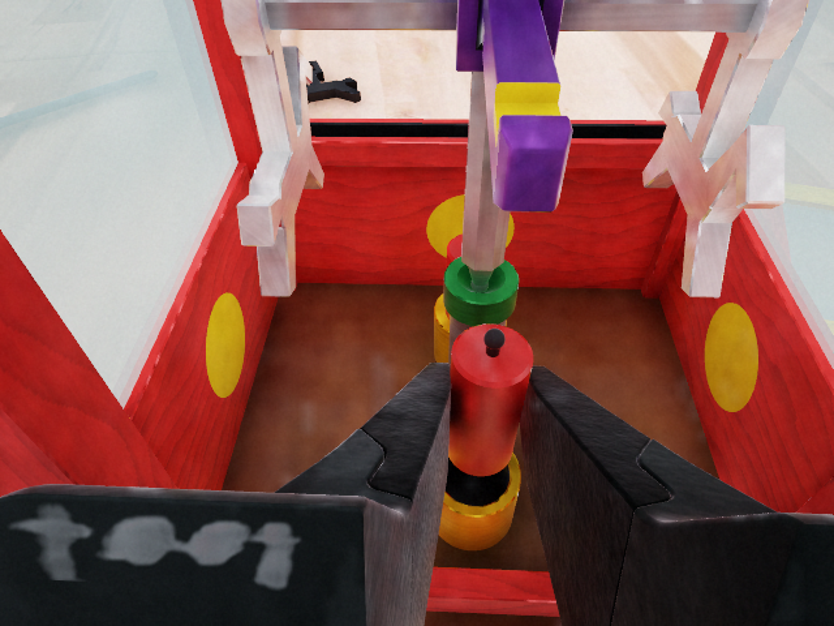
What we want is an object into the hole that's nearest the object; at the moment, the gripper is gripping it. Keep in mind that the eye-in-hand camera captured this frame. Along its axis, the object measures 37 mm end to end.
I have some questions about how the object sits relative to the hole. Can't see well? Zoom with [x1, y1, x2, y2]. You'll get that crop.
[350, 310, 620, 580]
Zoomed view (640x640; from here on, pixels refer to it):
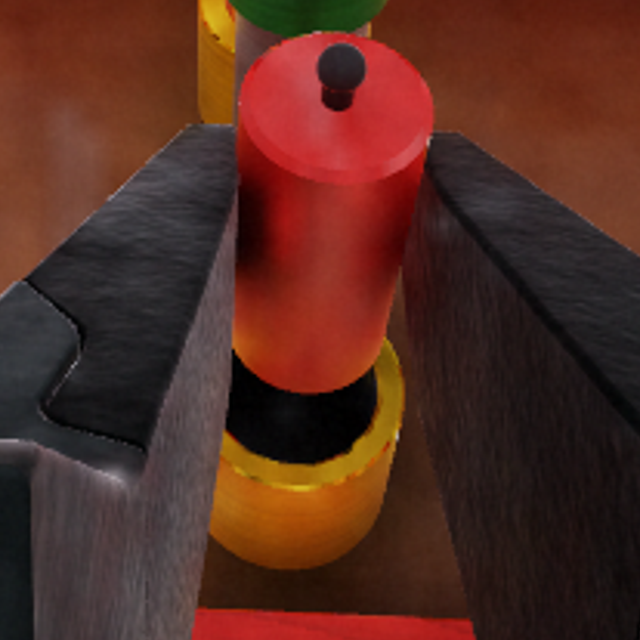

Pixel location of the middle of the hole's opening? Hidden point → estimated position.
x=294, y=382

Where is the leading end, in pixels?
x=304, y=324

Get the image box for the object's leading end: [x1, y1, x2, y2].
[225, 256, 383, 397]

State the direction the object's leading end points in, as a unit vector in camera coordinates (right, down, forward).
[0.01, 0.68, 0.74]

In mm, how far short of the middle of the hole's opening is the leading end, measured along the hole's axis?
6 mm

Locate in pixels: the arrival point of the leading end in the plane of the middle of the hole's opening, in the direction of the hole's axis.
x=300, y=357

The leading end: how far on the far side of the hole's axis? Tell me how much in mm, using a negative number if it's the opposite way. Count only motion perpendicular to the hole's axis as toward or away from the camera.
3

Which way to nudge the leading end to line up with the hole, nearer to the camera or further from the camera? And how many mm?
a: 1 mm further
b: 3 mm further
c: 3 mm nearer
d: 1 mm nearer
c

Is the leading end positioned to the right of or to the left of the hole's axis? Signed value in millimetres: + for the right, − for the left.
0

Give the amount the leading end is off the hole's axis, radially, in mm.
3 mm
